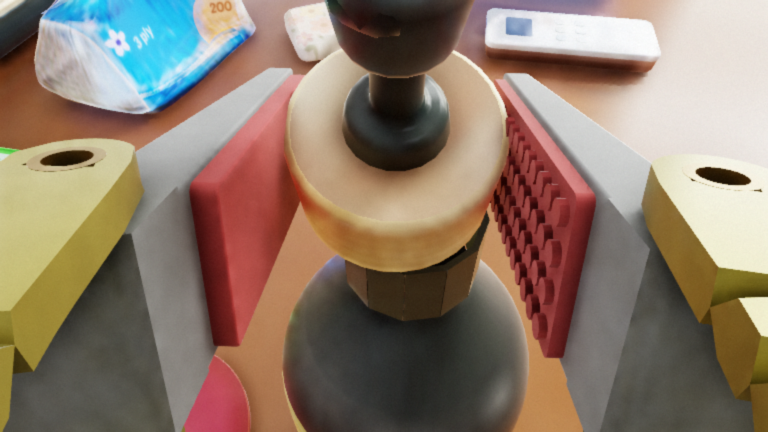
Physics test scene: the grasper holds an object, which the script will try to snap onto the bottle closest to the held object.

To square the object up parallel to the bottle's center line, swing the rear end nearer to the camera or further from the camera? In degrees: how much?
Further, 16.4 deg

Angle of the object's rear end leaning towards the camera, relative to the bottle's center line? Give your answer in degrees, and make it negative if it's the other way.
+16.4

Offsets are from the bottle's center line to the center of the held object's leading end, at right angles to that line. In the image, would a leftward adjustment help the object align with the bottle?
No

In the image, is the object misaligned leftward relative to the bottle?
Yes
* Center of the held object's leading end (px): x=394, y=184
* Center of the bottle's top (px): x=413, y=212
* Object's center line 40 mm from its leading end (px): x=397, y=47
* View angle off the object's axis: 26.5 deg
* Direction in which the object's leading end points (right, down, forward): [0.01, 0.39, 0.92]
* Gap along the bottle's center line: 8 mm
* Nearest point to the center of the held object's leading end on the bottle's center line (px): x=415, y=185
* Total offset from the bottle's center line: 4 mm
